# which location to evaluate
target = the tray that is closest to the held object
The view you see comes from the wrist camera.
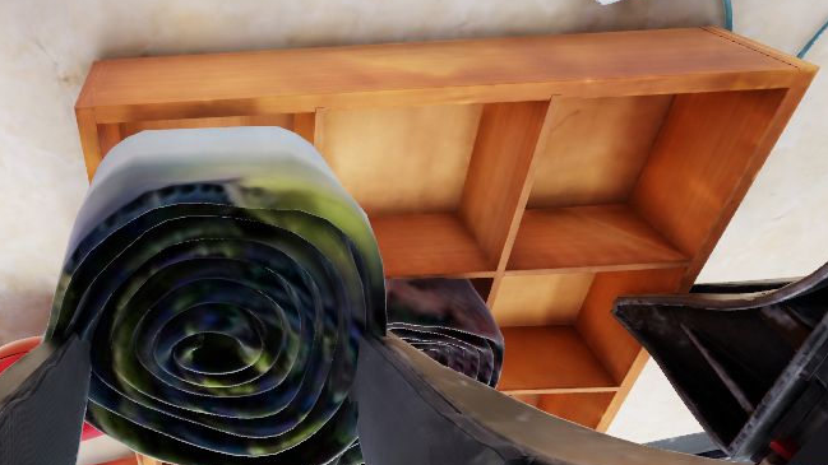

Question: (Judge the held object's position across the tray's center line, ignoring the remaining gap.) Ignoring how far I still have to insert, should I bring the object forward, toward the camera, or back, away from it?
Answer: I should bring it back.
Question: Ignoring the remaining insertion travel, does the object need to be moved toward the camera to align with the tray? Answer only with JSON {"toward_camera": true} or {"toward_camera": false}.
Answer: {"toward_camera": false}
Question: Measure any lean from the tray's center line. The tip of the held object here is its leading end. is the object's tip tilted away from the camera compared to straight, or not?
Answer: yes
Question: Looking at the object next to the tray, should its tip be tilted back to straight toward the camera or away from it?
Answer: Its tip should be tilted back toward the camera.
